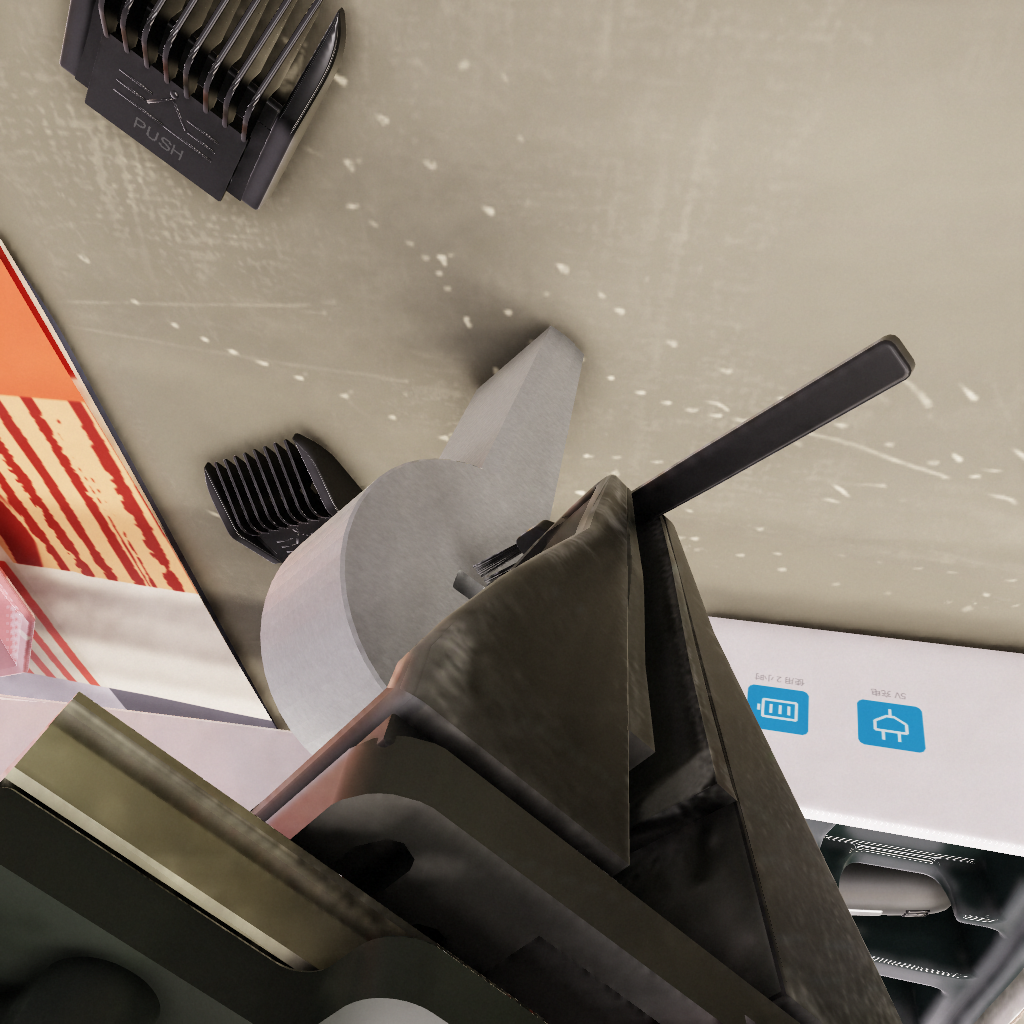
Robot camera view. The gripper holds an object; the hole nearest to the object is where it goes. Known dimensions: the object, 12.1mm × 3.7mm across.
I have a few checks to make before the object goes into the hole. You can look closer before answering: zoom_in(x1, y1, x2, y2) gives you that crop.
zoom_in(430, 540, 540, 650)
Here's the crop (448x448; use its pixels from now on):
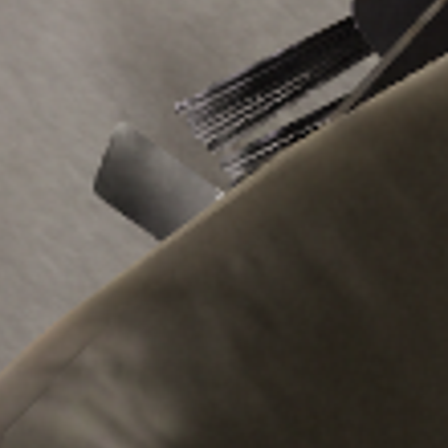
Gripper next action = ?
Turn the object 24° counterclockwise, as seen from its rear end. Then push it straight in.
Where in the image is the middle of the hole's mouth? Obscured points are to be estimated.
x=214, y=232
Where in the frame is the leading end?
x=258, y=211
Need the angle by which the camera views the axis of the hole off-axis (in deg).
43°
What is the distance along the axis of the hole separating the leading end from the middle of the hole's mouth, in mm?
2.9 mm
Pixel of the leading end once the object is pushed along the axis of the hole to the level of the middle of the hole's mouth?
x=219, y=234
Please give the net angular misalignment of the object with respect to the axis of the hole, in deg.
0°
